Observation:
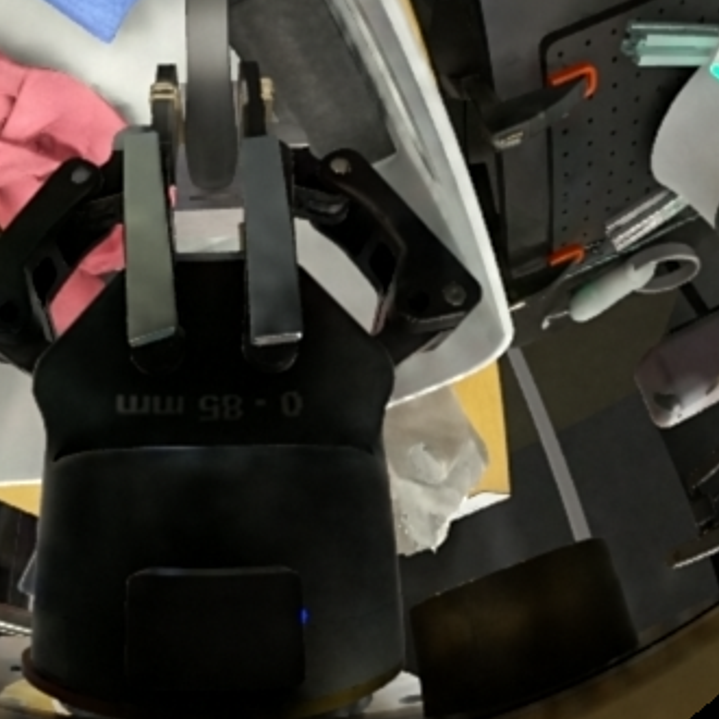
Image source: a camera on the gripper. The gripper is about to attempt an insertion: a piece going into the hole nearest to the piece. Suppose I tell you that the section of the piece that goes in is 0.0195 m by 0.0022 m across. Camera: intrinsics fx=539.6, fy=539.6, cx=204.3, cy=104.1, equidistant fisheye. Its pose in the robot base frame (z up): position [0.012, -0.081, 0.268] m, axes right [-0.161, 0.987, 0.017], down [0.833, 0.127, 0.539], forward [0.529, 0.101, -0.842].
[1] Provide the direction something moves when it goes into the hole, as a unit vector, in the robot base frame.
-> [0.98, 0.21, 0.00]
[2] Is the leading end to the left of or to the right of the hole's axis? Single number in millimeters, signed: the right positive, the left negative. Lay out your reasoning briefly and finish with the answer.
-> Leading end at (212, 188), hole at (213, 197)
Gap along the axis ≈ 2.2 mm
Pushed straight in, it lands at (212, 192)
Its miss has a component of 0.9 px to the left
Scale that way ≈ 2.38 px/mm
Offset = 0.9 / 2.38 = 0.4 mm
So: -0.4
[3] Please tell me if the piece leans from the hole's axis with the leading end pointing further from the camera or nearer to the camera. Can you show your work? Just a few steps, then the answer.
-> If it were straight, the piece would be seen about 48° from end-on
It's seen about 42° from end-on
Its rear end leans 48 - 42 = 6° nearer to the camera, so its leading end points further from the camera
So: Further
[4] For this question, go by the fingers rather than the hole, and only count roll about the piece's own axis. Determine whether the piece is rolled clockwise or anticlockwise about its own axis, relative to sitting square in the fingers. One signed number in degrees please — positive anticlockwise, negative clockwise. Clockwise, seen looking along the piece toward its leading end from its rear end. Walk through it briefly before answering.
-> Across its leading end, its midline runs from (197, 188) to (227, 187)
Square in the fingers, that would run from (197, 188) to (227, 187)
So it's rolled about 0°
So: 0
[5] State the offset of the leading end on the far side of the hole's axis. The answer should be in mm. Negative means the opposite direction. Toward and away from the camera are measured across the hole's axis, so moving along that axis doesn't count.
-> 3.3
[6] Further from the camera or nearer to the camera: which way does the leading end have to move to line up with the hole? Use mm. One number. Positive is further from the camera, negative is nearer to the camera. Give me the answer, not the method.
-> -3.3
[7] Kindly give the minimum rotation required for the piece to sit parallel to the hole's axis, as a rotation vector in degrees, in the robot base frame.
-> [1, -6, 1]
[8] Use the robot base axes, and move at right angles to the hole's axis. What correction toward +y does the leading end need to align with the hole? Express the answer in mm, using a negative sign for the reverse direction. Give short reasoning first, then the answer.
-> Move to the right ≈ 0.4 mm, along [-0.21, 0.98, -0.01]
Move further from the camera ≈ -3.3 mm, along [0.00, -0.01, -1.00]
y: 0.4 × 0.98 + -3.3 × -0.01 = 0.4 mm
So: 0.4
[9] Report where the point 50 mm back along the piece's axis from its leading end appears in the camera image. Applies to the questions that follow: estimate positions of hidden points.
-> (210, 94)
